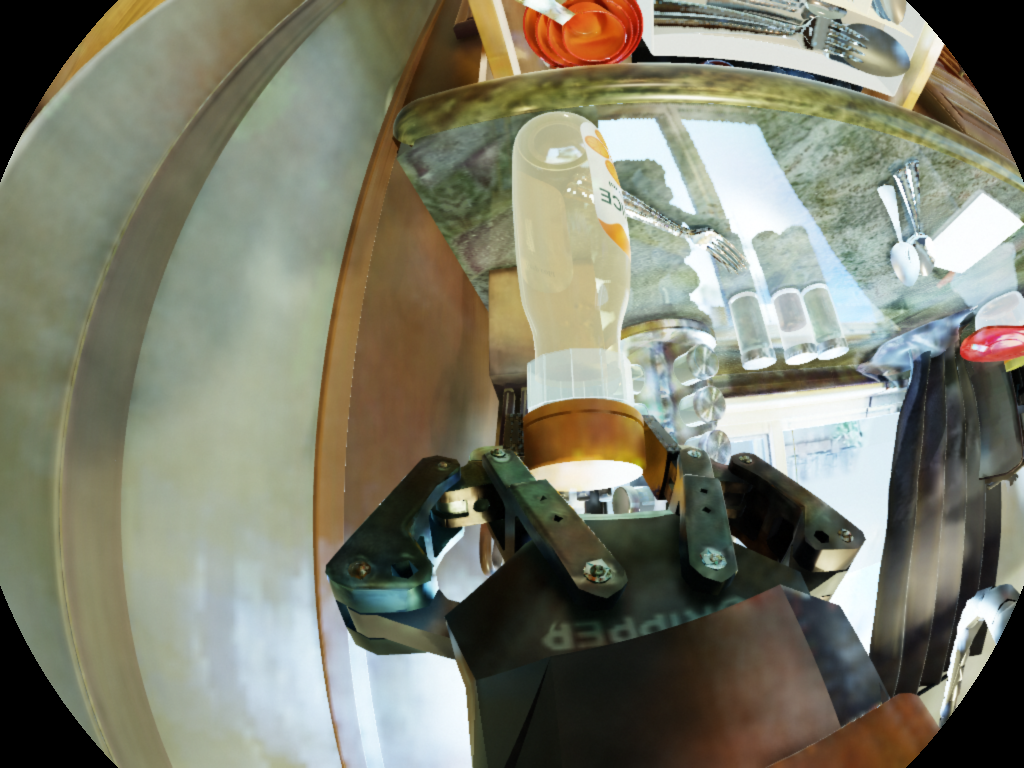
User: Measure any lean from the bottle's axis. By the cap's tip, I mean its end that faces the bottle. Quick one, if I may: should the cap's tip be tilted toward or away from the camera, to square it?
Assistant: Toward

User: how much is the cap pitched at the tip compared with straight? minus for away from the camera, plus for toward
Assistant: -13°
